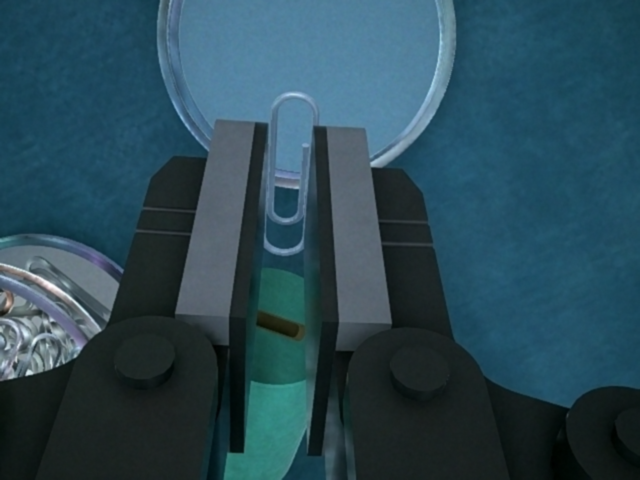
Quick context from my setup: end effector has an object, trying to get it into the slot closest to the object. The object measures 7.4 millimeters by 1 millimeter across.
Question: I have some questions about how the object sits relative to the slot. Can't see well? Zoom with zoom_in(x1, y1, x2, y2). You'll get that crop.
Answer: zoom_in(140, 70, 440, 370)
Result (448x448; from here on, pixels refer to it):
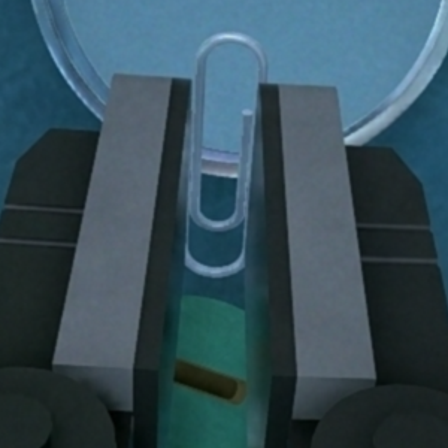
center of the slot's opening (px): (195, 377)
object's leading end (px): (213, 275)
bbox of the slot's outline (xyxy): [151, 353, 240, 401]
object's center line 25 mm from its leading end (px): (226, 62)
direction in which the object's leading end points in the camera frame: [-0.07, 0.75, 0.65]
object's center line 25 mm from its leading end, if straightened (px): (265, 86)
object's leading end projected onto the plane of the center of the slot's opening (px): (194, 345)
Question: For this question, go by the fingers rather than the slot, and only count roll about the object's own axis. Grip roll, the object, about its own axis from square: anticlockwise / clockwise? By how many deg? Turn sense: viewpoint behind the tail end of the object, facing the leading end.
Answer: clockwise, 1°
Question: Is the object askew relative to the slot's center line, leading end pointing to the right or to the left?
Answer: right
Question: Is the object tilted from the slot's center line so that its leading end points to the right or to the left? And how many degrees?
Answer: right, 9°
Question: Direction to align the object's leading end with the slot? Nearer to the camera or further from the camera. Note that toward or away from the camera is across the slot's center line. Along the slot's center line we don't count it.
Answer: nearer
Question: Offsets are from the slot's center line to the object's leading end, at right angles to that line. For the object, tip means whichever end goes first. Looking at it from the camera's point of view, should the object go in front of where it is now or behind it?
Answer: front
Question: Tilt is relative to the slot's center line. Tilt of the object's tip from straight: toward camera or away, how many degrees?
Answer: Toward, 5°
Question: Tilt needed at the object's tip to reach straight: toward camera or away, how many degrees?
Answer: Away, 5°
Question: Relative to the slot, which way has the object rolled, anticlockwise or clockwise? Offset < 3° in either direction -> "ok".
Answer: anticlockwise
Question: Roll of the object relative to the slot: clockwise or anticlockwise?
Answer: anticlockwise
